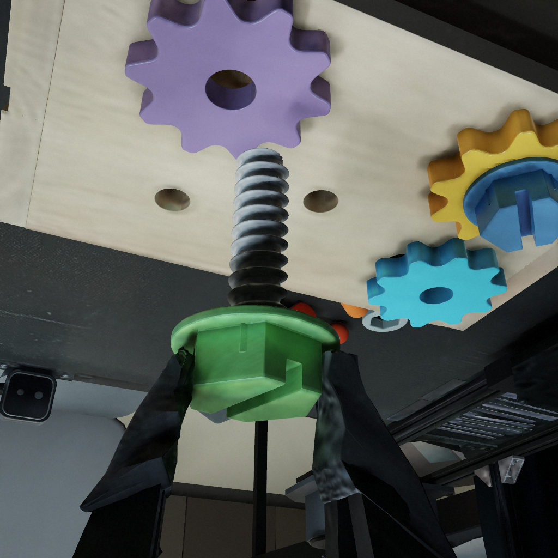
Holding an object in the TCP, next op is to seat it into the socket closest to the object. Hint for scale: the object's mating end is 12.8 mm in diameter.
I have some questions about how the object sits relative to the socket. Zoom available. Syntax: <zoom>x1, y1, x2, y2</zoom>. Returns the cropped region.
<zoom>90, 0, 410, 320</zoom>
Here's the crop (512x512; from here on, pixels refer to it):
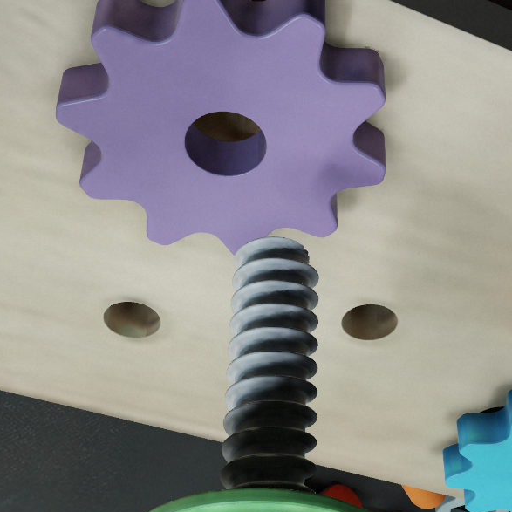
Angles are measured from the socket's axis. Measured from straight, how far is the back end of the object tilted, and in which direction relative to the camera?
3°, away from the camera
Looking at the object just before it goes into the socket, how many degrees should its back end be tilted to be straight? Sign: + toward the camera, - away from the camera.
+3°
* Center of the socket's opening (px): (225, 145)
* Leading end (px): (271, 258)
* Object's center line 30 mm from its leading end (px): (264, 432)
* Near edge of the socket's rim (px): (226, 112)
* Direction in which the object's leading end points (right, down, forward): [0.02, -0.87, 0.49]
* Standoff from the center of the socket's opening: 24 mm
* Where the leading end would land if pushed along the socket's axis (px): (275, 146)
